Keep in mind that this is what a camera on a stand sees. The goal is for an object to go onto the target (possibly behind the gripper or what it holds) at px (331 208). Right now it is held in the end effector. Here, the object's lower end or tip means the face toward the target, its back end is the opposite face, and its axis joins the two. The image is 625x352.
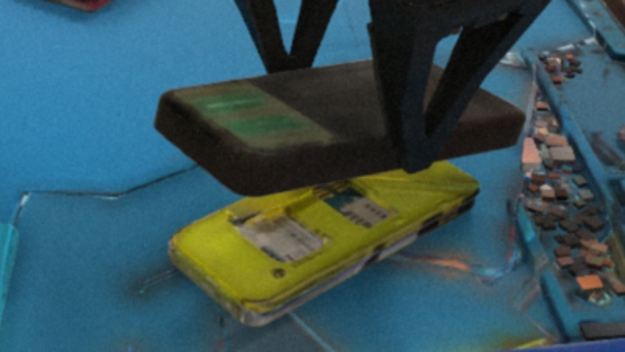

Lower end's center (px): x=336, y=131
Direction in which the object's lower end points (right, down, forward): [-0.16, 0.90, 0.40]
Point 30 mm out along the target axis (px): x=336, y=144
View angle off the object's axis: 67°

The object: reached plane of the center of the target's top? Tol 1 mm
No
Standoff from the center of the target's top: 37.1 mm
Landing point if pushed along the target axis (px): x=330, y=212
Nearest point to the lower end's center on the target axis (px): x=337, y=128

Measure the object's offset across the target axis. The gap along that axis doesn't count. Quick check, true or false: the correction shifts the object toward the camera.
False

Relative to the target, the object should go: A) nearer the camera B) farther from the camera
B

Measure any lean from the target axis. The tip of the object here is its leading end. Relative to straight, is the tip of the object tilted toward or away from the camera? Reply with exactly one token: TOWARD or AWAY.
TOWARD

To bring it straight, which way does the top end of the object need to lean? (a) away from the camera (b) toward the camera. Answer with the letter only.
b

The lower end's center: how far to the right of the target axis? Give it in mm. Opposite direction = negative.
-0.3

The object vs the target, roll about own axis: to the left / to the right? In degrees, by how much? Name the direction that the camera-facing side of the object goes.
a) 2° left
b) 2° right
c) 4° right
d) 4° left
d

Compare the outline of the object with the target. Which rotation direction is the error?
Clockwise
